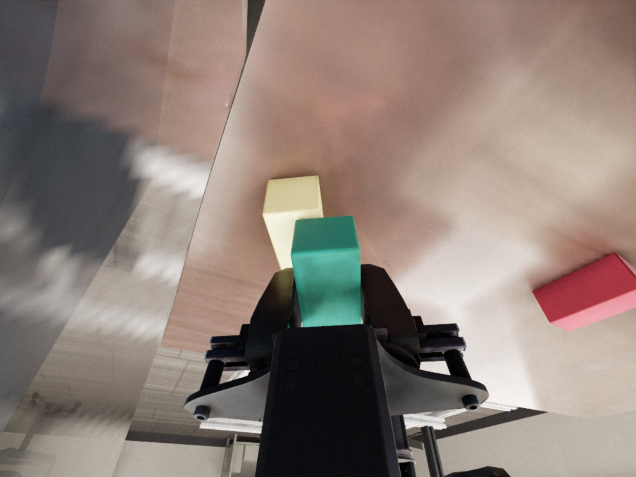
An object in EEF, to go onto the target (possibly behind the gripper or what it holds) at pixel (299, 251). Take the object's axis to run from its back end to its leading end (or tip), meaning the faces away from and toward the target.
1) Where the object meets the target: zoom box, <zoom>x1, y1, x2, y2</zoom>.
<zoom>220, 180, 400, 360</zoom>
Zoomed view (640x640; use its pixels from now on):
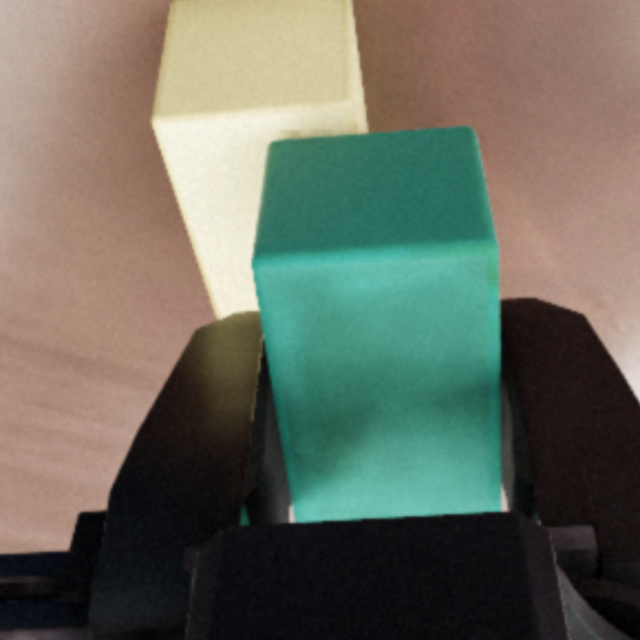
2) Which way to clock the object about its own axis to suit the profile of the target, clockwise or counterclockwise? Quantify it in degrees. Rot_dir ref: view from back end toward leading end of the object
Counterclockwise, 1 deg
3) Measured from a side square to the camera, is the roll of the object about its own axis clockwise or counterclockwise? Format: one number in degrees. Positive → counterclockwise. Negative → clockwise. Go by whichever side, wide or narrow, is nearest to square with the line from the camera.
2
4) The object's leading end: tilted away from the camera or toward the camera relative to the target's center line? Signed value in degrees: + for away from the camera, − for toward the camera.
14
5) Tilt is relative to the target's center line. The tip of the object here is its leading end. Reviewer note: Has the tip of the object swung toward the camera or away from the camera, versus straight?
The tip has swung 14° away from the camera.
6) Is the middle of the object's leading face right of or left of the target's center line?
Right
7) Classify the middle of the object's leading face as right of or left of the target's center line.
Right
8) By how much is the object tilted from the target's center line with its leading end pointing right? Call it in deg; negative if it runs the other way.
1
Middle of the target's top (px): (284, 253)
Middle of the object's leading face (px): (385, 301)
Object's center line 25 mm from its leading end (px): (390, 418)
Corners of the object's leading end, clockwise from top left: (265, 137), (476, 121), (483, 437), (311, 447)
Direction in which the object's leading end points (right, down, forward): [0.00, -0.55, 0.83]
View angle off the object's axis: 39 deg
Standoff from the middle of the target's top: 9 mm
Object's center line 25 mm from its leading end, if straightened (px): (390, 446)
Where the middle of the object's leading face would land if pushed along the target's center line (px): (383, 256)
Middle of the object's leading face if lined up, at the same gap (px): (282, 298)
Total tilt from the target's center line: 14 deg
